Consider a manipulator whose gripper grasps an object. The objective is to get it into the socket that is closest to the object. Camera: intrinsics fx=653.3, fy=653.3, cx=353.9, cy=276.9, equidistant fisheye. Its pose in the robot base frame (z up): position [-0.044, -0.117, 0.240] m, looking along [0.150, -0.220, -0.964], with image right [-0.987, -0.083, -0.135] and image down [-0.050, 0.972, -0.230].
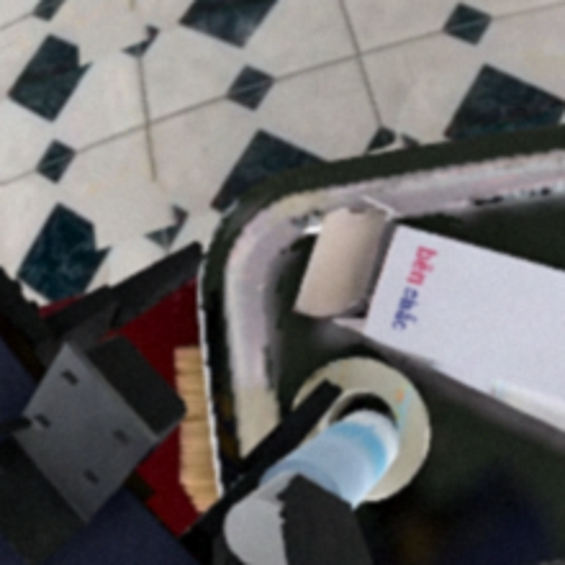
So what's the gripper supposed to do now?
Swing the object's tail end 8.4 degrees right and 12.6 degrees up in the image, pivoting on its leading end. Shift the object 3.8 mm left and 3.8 mm up in the image. Then slide it straight in.
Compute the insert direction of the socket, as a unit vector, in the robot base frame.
[0.00, 0.00, -1.00]
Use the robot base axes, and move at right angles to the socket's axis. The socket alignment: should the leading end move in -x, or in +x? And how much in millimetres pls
+x, 4.1 mm
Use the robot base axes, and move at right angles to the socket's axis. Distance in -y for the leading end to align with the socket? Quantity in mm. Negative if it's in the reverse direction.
3.5
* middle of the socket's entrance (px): (357, 429)
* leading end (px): (367, 441)
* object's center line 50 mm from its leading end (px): (317, 486)
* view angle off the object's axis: 20.3 degrees
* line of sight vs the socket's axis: 7.5 degrees
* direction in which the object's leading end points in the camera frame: [0.27, 0.00, 0.96]
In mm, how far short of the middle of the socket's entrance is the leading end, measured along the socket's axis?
Unclear when looking along the axis: roughly 0 to 13 mm. A side view would help.
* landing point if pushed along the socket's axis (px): (369, 441)
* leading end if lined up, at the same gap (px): (355, 429)
